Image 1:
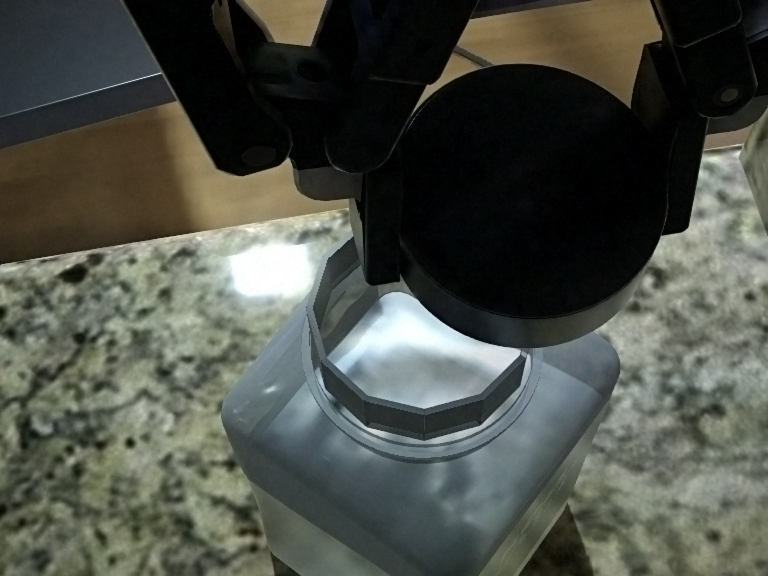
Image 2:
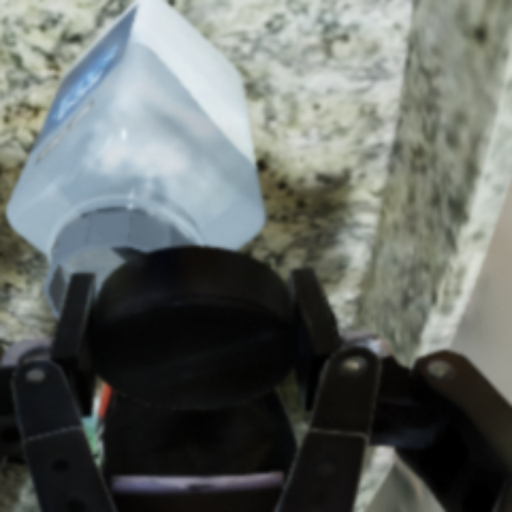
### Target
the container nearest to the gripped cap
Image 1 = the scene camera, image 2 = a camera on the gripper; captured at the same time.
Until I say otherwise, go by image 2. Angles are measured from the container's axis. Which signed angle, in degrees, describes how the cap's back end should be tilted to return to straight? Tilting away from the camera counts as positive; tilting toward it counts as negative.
-5°
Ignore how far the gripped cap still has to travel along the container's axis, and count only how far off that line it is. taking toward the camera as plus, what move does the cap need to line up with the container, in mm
-11.6 mm
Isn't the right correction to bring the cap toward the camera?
No
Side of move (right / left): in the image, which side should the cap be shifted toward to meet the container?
Left
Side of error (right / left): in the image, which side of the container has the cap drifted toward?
Right
